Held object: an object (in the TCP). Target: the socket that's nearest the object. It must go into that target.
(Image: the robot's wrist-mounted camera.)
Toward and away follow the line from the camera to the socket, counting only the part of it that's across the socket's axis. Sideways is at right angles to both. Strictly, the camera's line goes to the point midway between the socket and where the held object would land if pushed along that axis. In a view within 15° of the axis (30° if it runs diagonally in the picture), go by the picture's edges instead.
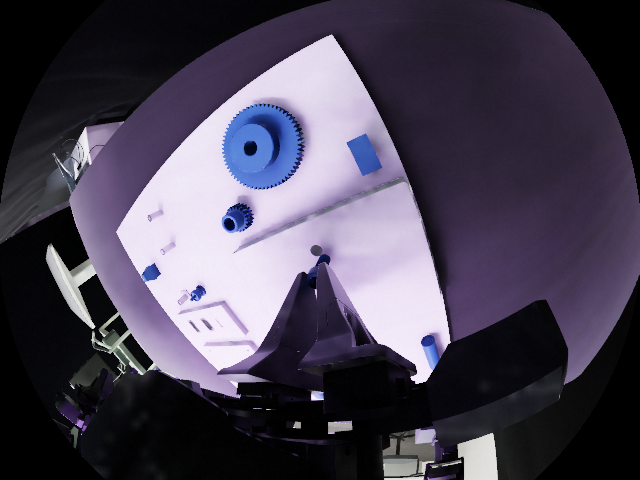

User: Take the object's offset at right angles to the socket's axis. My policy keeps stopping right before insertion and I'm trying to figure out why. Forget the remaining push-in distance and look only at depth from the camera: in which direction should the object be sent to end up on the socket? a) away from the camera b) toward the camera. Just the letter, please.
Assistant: b

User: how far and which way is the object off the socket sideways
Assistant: 8 mm right

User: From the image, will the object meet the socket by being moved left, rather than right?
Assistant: Yes
